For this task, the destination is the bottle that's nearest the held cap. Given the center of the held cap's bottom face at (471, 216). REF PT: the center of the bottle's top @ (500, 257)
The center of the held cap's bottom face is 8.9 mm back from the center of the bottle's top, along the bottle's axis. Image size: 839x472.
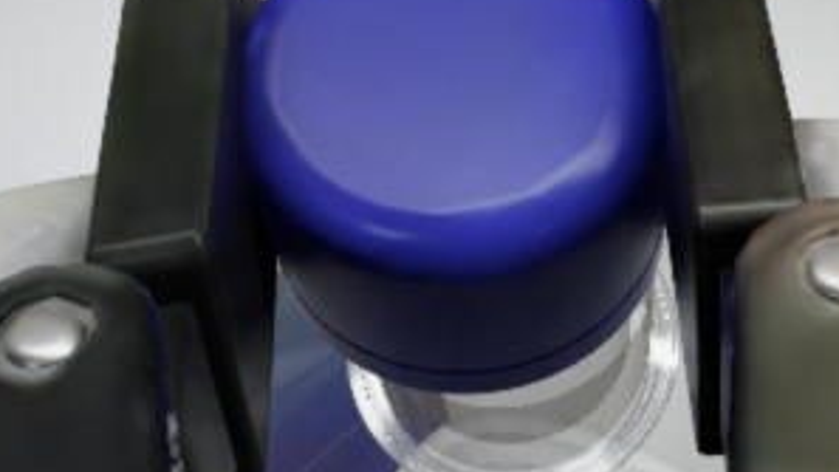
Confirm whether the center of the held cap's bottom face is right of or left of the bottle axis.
Left

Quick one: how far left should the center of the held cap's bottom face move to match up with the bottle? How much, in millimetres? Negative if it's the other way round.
-2

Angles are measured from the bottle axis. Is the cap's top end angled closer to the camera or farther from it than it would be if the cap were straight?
It's angled farther from the camera.

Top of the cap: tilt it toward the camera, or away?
Toward
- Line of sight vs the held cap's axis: 29°
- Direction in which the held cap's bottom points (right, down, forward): [0.03, 0.49, 0.87]
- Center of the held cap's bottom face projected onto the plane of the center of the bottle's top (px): (479, 258)
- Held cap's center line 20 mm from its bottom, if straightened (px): (449, 103)
